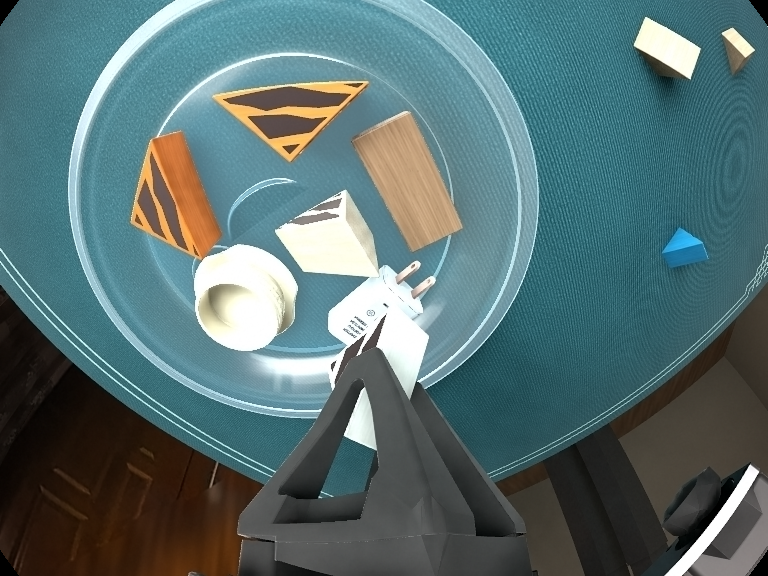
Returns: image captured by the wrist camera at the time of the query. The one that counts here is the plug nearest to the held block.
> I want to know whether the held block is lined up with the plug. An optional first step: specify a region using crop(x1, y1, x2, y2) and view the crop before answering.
crop(320, 270, 480, 430)
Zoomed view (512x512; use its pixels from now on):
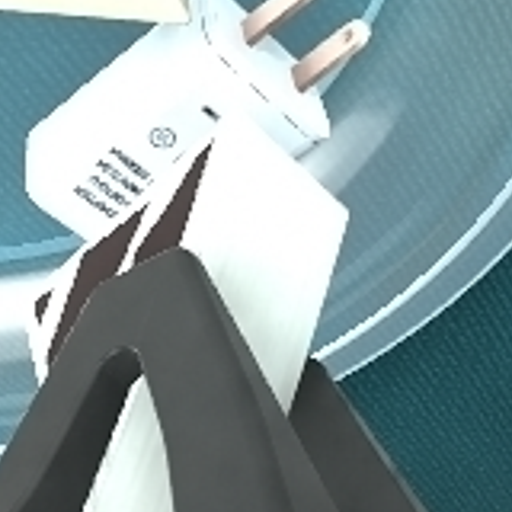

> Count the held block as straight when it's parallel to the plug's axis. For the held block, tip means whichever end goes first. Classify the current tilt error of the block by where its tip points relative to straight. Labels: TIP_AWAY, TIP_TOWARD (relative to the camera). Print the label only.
TIP_AWAY

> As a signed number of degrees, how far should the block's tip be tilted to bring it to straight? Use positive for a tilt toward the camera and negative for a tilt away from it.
+5°

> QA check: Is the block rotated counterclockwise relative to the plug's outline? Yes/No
No

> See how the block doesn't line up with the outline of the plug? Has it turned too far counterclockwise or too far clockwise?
clockwise

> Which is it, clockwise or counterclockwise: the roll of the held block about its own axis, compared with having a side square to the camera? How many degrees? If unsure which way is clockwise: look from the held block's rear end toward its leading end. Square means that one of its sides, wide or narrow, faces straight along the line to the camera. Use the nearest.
counterclockwise, 22 deg

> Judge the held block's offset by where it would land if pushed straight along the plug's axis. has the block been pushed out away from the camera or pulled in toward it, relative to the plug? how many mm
pulled in toward the camera, 2 mm

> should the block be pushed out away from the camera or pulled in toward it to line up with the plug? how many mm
pushed out away from the camera, 2 mm

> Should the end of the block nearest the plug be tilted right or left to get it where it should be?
right

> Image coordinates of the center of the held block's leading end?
[187, 256]

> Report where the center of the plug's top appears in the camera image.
[178, 172]

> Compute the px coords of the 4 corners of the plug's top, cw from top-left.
[27, 202], [225, 42], [332, 139], [138, 280]

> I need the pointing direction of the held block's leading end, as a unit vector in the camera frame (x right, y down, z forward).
[-0.29, -0.43, 0.86]

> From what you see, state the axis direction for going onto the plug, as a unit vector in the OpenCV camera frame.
[-0.09, -0.54, 0.84]

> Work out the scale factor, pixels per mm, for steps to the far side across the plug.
4.8

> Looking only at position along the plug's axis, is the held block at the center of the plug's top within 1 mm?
no

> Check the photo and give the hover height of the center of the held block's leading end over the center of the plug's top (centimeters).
2.1 cm

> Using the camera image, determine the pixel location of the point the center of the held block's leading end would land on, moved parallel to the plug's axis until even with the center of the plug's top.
[177, 163]
